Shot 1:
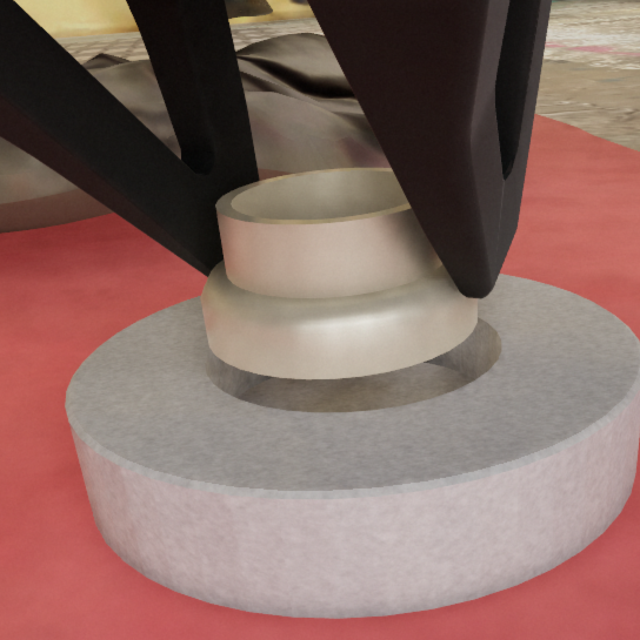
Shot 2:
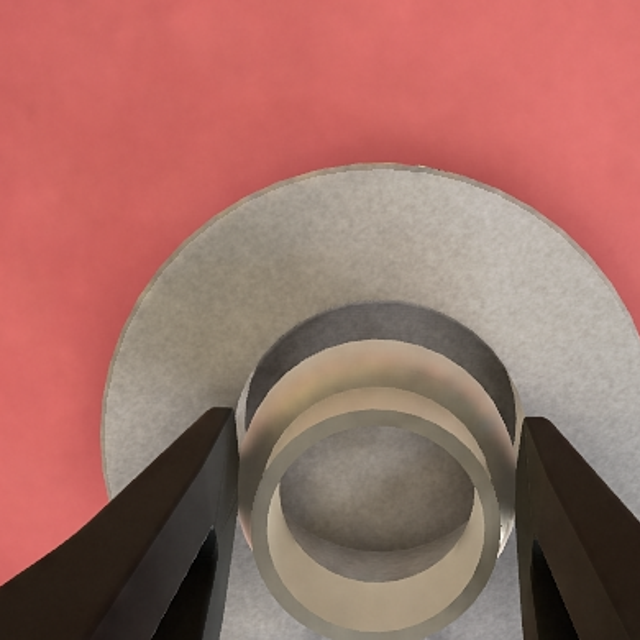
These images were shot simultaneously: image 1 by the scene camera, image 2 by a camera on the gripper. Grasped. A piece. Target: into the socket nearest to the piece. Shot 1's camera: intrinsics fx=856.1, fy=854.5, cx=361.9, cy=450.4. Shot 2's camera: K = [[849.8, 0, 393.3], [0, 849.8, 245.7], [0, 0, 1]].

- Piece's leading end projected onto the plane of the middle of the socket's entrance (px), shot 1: (344, 352)
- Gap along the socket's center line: 4.7 mm
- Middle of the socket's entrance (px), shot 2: (380, 445)
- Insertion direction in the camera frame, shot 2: [-0.01, -0.11, 0.99]
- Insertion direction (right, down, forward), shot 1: [0.07, 0.88, 0.48]
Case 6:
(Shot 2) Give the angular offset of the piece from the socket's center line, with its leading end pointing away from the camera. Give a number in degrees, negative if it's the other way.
-1
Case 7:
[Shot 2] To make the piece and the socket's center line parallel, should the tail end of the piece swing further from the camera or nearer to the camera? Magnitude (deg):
Nearer, 1°
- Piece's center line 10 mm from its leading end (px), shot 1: (335, 252)
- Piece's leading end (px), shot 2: (377, 471)
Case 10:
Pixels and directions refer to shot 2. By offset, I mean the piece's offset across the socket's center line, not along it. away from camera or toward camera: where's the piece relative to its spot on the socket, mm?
away from camera, 2.2 mm
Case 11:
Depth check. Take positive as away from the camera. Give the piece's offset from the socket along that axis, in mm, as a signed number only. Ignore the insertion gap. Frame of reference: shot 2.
+2.2
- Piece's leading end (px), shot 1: (342, 321)
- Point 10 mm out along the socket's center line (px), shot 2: (379, 470)
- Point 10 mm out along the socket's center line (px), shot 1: (347, 281)
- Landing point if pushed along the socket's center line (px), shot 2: (378, 459)
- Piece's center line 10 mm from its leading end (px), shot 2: (376, 501)
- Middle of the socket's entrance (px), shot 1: (352, 347)
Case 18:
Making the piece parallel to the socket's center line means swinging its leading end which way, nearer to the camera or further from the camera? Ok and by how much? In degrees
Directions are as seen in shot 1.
Nearer, 1°
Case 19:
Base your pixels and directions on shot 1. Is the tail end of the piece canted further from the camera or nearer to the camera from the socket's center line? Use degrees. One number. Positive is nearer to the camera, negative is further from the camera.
1
